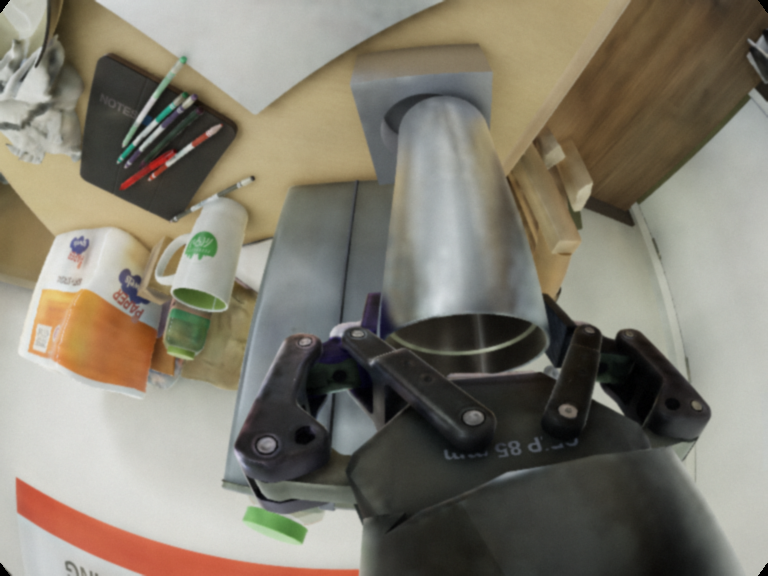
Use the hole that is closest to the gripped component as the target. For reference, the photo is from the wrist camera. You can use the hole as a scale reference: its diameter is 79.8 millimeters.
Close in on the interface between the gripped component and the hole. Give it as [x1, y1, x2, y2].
[240, 0, 710, 470]
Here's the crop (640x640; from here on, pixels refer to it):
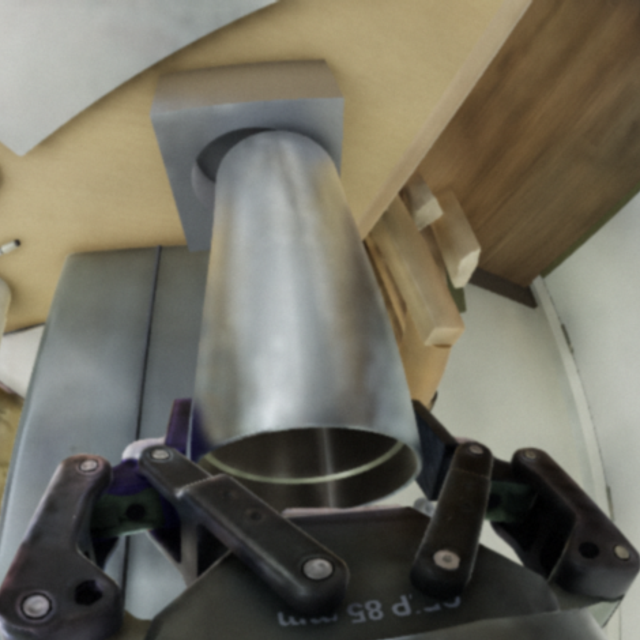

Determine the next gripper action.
Tilt the gripped component's back end 8 degrees to the far side, pivoting on its leading end. Move the gripped component 13.2 mm left. Then guide it straight in.
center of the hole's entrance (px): (255, 180)
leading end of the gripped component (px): (277, 183)
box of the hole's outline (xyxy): [192, 127, 318, 225]
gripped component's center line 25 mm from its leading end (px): (280, 204)
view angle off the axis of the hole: 38 degrees
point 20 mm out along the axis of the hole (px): (257, 200)
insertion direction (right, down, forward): [0.04, -0.90, 0.42]
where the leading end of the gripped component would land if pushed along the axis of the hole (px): (276, 177)
